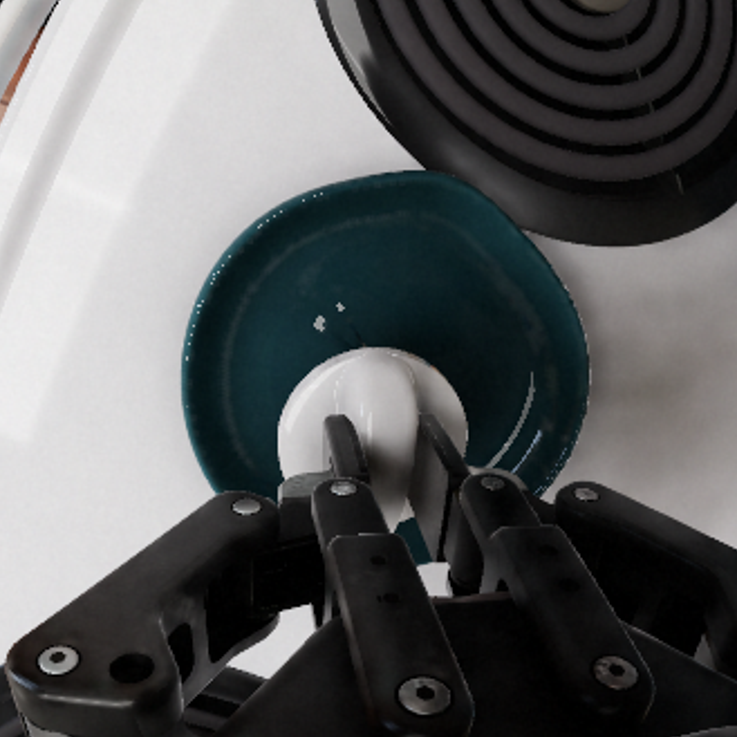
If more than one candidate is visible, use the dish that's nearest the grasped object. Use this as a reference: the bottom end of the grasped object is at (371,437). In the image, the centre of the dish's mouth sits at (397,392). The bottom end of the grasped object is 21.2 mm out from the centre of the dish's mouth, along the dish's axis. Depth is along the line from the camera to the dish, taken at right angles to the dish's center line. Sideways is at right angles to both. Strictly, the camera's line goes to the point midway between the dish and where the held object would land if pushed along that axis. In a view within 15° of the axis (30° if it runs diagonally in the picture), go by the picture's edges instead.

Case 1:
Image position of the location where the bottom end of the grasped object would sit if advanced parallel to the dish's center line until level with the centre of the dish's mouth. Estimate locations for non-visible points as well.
(360,411)
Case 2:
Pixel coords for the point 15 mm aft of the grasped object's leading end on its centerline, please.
(382,463)
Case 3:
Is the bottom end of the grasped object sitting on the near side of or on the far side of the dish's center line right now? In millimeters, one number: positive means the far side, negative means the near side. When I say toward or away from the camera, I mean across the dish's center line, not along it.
0.2
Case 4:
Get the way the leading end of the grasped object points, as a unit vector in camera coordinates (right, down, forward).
[-0.01, -0.39, 0.92]
